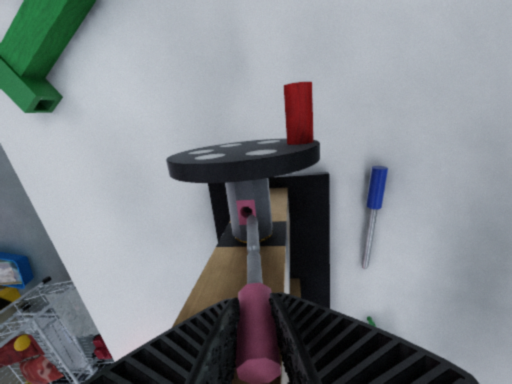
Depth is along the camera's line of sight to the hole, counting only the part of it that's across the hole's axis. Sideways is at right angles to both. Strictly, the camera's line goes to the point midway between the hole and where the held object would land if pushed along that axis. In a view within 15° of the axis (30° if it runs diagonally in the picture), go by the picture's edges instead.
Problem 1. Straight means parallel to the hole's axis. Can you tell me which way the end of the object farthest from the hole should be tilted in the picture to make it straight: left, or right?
Left

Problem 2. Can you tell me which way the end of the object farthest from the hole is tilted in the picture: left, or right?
Right

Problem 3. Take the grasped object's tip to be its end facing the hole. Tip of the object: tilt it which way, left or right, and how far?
12° to the right

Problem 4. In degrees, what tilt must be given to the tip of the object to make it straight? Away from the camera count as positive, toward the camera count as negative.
+2°

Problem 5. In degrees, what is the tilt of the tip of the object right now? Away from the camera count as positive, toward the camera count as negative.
-2°

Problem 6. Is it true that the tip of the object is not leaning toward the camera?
No

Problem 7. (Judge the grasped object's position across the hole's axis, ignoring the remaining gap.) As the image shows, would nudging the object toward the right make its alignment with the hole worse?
Yes

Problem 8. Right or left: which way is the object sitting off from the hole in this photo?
right

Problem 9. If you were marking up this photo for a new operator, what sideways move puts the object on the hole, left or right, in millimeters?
Left, 3.8 mm
